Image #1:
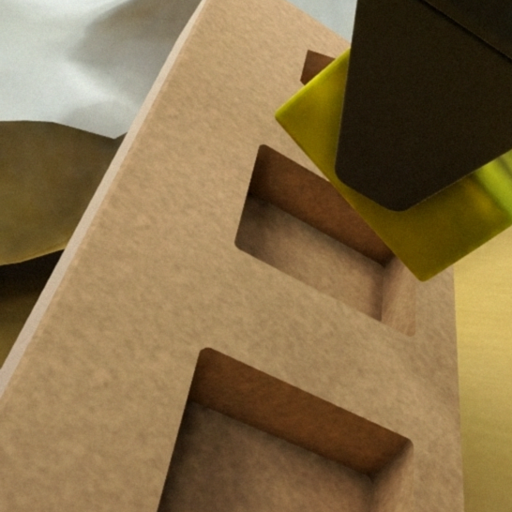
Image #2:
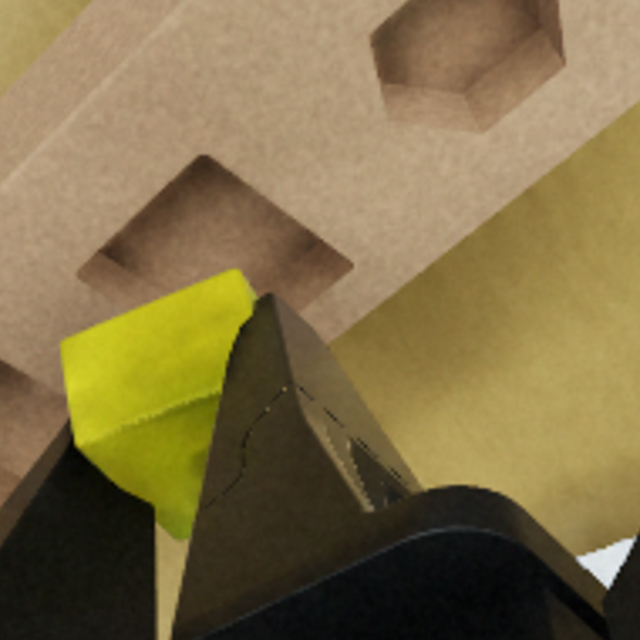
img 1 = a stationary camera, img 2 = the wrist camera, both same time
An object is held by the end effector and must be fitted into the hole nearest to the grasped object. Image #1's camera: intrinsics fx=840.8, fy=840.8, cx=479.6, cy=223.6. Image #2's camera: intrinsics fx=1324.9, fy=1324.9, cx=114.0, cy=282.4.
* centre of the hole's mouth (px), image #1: (335, 237)
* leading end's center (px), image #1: (379, 167)
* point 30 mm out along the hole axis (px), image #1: (442, 113)
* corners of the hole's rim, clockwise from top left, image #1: (260, 141), (416, 231), (415, 340), (230, 245)
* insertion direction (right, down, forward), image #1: [-0.63, 0.64, 0.45]
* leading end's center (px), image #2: (192, 360)
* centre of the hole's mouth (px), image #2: (215, 269)
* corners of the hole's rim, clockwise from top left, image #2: (69, 274), (203, 151), (358, 265), (225, 372)
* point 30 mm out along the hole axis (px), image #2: (244, 411)
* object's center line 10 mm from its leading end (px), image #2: (203, 418)
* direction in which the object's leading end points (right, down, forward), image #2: [-0.11, -0.75, 0.65]
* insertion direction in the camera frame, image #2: [-0.07, -0.65, 0.76]
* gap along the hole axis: 19 mm
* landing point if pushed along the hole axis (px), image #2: (177, 275)
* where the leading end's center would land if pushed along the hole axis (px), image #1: (314, 244)
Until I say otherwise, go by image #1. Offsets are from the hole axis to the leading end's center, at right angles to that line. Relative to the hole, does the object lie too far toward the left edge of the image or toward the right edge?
It lies too far toward the left edge.
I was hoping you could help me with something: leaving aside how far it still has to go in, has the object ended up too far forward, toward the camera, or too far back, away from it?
forward
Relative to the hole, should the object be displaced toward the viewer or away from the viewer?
Away from the viewer
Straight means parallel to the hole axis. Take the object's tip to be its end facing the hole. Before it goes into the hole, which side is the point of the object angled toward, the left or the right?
It's angled toward the left.
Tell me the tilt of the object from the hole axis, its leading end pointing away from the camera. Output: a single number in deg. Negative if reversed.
3
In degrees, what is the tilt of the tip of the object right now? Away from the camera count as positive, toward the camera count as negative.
+3°
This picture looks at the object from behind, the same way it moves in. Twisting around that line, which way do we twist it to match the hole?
Counterclockwise.
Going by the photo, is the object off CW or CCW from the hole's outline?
It's off 20° CW.
